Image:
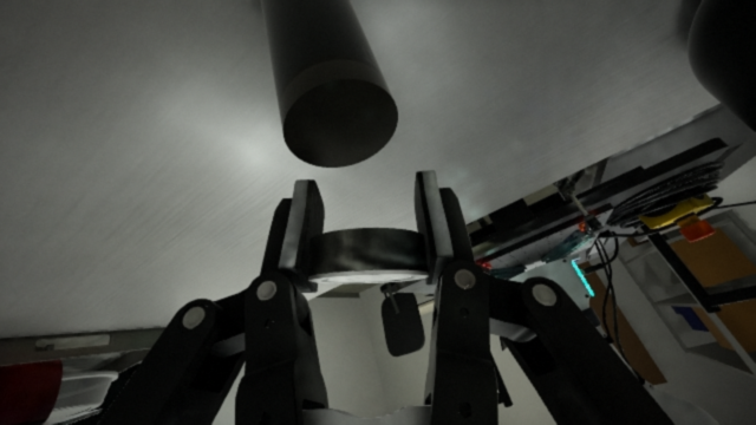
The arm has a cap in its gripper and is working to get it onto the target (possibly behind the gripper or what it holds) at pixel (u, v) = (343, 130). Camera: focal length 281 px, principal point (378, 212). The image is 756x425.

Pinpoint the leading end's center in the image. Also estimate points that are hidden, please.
(368, 241)

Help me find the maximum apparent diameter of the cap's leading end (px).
117 px

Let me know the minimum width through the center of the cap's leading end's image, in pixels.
24 px

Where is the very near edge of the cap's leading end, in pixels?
(360, 228)

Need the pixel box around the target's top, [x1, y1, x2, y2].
[283, 79, 397, 167]

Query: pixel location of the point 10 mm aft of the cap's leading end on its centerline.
(368, 270)

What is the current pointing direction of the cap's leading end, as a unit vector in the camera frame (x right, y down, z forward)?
[-0.04, -0.95, 0.30]

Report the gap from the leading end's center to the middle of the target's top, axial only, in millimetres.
35.3 mm

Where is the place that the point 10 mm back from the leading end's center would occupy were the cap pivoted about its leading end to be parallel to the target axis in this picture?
(375, 268)

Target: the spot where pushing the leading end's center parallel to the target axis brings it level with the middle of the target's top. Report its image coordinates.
(345, 164)

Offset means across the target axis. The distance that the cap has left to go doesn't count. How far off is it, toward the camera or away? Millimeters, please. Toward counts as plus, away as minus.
-18.3 mm

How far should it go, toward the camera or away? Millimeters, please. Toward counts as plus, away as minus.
+18.3 mm

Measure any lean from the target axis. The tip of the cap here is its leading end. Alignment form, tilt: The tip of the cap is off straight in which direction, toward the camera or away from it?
The tip is off straight by 9.3° toward the camera.

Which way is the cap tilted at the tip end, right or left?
Right

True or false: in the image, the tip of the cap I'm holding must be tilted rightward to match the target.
False
